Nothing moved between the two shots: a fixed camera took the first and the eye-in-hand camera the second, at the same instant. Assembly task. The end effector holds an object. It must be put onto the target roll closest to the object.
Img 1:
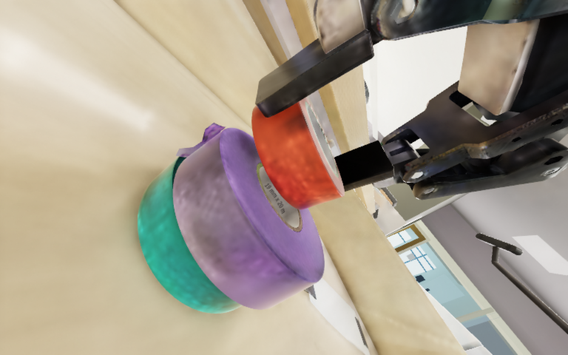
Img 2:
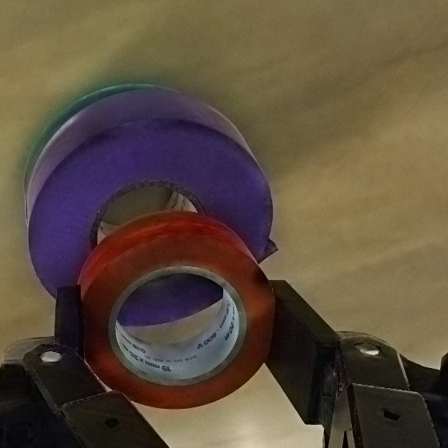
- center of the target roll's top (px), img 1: (281, 194)
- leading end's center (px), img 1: (285, 157)
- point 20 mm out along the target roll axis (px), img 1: (320, 170)
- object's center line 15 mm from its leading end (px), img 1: (314, 144)
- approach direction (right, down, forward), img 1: [-0.82, 0.53, 0.23]
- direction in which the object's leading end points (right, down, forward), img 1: [-0.86, 0.35, 0.37]
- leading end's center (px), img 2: (166, 295)
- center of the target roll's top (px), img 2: (148, 235)
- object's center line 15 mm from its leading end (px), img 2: (175, 319)
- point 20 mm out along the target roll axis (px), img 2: (161, 276)
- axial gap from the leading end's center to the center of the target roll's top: 9 mm
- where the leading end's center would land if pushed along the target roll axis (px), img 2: (160, 276)
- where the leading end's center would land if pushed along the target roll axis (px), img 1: (270, 167)

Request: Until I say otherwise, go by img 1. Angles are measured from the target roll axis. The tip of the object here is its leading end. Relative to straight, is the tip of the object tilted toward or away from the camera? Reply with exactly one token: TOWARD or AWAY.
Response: AWAY

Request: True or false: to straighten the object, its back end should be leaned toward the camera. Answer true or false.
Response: false

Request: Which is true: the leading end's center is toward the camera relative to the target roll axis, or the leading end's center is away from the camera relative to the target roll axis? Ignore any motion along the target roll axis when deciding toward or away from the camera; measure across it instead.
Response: away

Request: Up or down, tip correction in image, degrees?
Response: Down 10°

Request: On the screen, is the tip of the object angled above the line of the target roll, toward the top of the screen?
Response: Yes

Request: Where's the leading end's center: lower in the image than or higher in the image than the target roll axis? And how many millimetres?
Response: higher, 13 mm

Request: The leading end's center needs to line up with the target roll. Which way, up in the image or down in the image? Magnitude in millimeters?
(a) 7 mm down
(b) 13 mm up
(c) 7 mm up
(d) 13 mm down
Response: d
